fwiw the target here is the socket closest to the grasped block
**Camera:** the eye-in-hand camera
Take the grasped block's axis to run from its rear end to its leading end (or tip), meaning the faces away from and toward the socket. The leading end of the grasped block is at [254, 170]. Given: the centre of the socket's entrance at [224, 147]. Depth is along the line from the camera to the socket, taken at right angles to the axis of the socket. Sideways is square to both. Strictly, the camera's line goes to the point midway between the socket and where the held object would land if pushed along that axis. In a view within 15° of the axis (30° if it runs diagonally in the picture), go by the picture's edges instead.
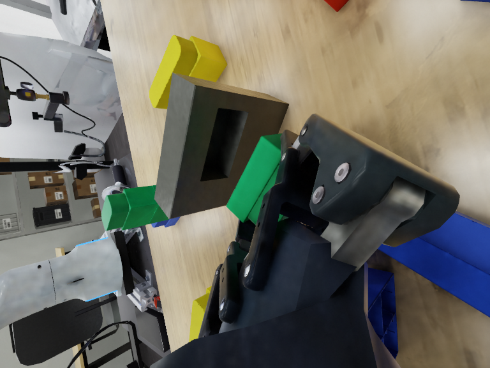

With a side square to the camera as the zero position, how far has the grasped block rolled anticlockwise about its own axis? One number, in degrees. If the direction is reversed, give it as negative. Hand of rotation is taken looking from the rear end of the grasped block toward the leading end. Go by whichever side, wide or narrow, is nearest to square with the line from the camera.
31

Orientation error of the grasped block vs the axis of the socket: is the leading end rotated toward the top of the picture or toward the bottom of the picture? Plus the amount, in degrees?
3° up

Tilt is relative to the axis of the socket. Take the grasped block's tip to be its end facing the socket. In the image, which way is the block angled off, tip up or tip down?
Tip up

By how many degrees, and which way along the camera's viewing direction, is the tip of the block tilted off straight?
13° toward the camera

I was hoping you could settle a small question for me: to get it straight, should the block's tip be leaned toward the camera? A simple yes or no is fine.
No

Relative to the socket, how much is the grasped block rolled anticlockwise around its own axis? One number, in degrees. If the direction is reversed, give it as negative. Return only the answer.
0
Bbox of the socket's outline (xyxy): [200, 107, 248, 181]
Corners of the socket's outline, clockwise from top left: [218, 107], [248, 111], [228, 177], [200, 181]
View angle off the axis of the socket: 46°
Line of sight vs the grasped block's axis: 69°
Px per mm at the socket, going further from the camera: 0.8
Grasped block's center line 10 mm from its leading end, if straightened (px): [263, 177]
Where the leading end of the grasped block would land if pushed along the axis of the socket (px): [223, 147]
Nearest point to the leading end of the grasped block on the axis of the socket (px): [255, 170]
